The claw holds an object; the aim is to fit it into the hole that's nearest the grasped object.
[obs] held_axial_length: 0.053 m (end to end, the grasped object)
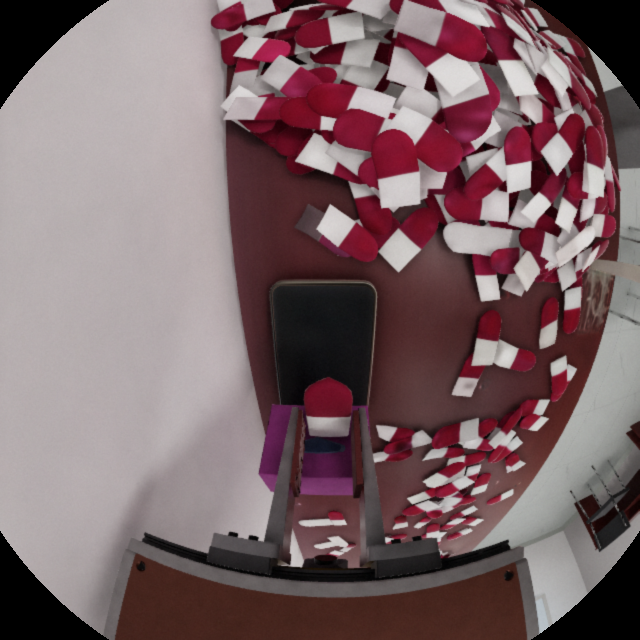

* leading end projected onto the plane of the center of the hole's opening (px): [329, 436]
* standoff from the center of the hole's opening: 3.0 mm
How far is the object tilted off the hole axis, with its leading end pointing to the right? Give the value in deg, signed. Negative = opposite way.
-1
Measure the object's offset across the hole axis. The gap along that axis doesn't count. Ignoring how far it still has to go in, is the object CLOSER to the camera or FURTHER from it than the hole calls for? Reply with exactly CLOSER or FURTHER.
FURTHER
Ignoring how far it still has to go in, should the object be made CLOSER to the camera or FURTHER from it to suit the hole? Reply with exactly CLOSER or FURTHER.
CLOSER
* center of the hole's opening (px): [317, 445]
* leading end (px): [328, 433]
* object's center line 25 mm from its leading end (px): [328, 412]
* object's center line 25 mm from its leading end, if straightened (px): [328, 411]
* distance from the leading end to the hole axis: 9.6 mm
